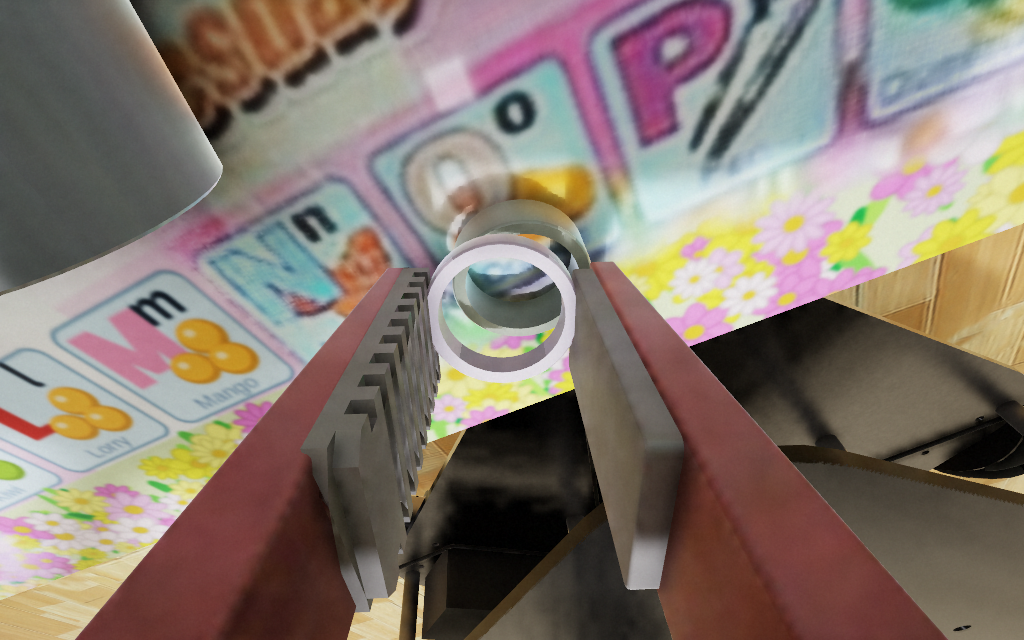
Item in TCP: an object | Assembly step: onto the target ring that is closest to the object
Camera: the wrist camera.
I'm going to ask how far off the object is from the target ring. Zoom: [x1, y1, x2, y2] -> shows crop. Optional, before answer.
[320, 150, 640, 470]
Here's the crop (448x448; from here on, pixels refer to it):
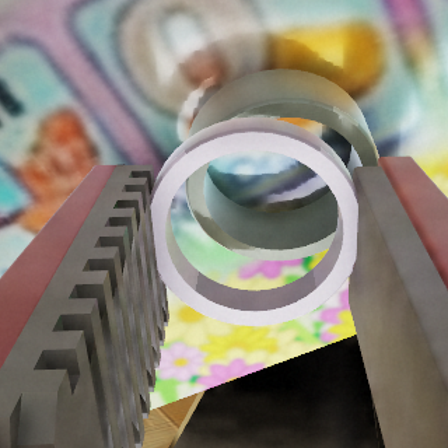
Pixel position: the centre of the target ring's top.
[284, 189]
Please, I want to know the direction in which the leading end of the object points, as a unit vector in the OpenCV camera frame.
[-0.02, -0.43, 0.90]
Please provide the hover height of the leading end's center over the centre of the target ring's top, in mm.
5.9
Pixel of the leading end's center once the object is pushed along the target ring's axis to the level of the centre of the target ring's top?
[251, 188]
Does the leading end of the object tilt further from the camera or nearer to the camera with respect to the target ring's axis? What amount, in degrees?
14° further
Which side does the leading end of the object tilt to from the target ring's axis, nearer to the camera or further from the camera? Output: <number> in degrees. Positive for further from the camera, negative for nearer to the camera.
+14
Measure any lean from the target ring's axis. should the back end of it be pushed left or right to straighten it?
right
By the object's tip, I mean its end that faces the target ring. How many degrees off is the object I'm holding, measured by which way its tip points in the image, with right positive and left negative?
2°
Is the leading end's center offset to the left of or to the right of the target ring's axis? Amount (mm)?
4.0 mm left
